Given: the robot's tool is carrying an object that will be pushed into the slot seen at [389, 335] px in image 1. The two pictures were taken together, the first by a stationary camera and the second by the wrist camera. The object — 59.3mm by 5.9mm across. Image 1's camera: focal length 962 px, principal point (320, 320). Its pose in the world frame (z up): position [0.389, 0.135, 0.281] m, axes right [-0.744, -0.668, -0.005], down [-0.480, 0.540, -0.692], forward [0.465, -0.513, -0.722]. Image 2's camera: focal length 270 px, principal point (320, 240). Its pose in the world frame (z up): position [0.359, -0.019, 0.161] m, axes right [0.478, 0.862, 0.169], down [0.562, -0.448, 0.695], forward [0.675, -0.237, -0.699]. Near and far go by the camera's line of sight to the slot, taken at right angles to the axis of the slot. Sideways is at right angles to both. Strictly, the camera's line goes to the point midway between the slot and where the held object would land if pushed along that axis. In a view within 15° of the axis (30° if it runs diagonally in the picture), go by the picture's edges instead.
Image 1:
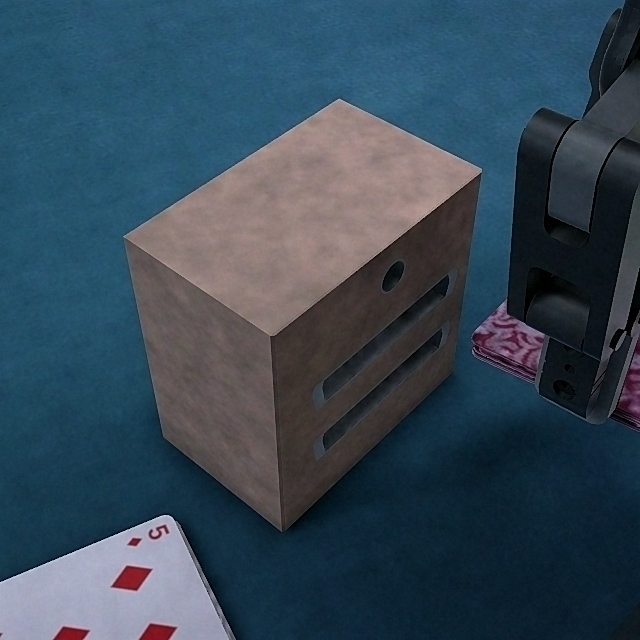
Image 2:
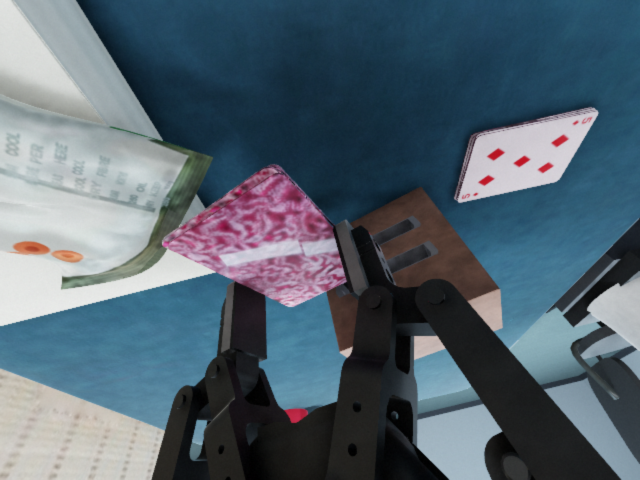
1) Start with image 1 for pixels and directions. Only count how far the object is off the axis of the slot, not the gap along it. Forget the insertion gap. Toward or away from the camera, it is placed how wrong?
Too far away from the camera

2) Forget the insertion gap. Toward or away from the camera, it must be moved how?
Toward the camera

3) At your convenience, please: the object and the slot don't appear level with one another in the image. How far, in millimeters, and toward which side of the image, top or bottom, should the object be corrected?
Toward the bottom, 31 mm

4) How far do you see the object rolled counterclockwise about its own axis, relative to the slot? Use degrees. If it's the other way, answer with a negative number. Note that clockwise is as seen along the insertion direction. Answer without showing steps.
-1

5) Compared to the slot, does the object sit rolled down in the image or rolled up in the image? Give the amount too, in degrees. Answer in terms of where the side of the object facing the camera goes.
Up, 1°

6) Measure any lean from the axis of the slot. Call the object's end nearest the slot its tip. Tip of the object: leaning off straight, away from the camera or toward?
Away

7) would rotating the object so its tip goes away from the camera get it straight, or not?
no

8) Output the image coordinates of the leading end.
(515, 295)

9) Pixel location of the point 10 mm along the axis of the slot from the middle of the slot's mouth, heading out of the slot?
(413, 350)

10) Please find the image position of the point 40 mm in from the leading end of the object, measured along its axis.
(634, 344)

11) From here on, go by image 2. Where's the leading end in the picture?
(328, 285)

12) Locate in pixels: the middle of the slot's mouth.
(383, 269)

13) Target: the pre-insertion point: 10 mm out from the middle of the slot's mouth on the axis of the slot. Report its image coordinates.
(378, 262)

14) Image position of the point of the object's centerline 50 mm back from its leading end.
(277, 250)

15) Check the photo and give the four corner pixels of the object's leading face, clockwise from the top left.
(291, 299), (367, 261), (370, 270), (292, 307)

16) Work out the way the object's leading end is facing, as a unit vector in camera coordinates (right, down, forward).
[0.51, 0.46, 0.73]

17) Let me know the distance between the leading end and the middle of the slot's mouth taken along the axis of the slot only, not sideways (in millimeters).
25 mm

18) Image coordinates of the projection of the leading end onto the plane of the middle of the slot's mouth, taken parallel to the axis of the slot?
(345, 302)

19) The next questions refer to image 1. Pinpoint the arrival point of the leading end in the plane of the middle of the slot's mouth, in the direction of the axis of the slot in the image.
(451, 259)
